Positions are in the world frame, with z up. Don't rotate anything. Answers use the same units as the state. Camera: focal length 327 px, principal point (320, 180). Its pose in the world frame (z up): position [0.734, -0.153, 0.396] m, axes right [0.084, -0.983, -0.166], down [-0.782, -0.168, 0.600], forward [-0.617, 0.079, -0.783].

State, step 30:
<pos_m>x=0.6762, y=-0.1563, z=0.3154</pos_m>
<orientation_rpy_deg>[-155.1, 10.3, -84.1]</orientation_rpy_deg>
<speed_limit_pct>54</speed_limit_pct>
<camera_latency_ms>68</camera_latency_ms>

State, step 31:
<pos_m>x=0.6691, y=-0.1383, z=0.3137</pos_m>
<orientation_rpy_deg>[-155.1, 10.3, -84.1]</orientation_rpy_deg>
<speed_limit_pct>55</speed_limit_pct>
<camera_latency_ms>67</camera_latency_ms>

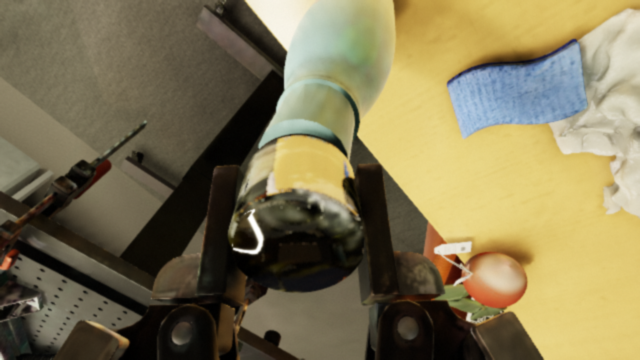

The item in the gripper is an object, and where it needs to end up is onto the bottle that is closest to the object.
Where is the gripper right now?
x=0.6691, y=-0.1383, z=0.3137
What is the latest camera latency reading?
67 ms
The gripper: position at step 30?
x=0.6762, y=-0.1563, z=0.3154
